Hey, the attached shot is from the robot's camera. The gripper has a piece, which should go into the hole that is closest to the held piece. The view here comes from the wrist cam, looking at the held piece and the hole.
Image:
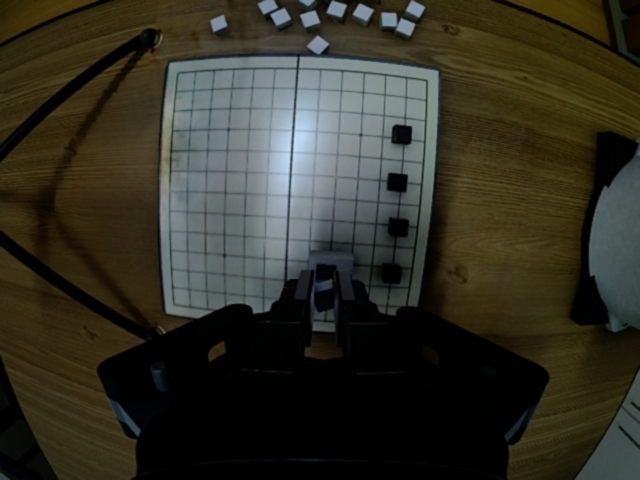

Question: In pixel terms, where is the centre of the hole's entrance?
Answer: [326, 274]
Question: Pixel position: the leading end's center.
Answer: [325, 291]
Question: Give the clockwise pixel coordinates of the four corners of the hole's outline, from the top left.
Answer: [316, 263], [336, 265], [335, 284], [315, 282]
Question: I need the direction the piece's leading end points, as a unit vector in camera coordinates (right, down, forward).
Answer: [0.01, -0.28, 0.96]
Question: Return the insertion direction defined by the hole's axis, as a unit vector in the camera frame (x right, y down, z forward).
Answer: [0.03, -0.19, 0.98]
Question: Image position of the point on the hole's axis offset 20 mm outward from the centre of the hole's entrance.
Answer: [325, 285]
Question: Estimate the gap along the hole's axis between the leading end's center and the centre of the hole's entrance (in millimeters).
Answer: 29.1
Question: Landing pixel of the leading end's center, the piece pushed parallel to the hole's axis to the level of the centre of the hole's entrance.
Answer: [325, 274]
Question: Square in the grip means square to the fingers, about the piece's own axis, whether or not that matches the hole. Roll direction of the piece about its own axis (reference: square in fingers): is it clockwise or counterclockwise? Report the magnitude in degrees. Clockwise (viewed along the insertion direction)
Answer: 20° counterclockwise
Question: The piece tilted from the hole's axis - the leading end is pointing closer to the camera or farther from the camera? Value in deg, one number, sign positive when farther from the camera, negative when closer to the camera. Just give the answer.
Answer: -5
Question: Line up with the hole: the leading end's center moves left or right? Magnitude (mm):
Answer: 0.1 mm right
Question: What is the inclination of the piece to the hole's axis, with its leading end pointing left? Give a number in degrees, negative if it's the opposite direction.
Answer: +1
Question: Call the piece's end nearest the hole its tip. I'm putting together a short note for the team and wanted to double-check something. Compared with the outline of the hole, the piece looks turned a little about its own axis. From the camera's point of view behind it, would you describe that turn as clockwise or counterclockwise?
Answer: Counterclockwise
